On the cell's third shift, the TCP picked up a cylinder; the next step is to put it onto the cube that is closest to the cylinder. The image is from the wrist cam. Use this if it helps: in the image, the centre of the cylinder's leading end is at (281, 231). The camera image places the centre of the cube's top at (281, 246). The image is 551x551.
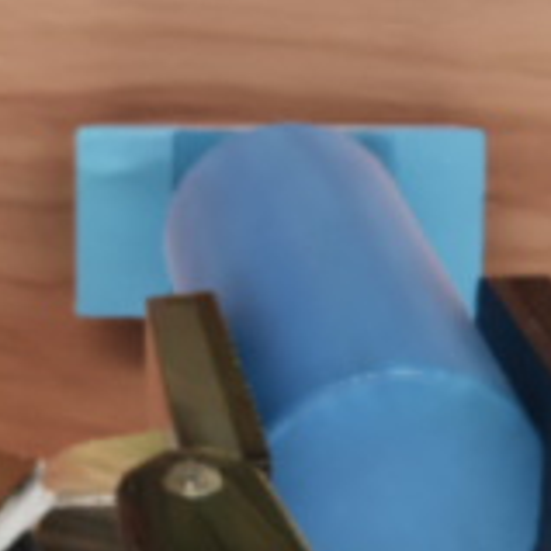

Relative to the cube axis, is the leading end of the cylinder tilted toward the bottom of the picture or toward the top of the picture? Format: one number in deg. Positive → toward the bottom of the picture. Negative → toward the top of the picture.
-20.5

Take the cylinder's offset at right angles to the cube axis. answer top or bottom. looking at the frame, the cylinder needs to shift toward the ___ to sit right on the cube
bottom

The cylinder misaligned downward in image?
No
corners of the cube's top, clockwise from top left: (171, 128), (399, 132), (391, 366), (166, 358)
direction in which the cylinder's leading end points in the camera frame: [-0.03, -0.41, 0.91]

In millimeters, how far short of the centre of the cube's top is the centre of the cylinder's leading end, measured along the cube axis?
Can't tell exactly from nearly end-on: roughly 0 to 19 mm. A look from the side would settle it.
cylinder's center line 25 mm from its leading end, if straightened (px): (287, 248)
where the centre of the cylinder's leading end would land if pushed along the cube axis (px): (279, 226)
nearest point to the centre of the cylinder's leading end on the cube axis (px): (283, 251)
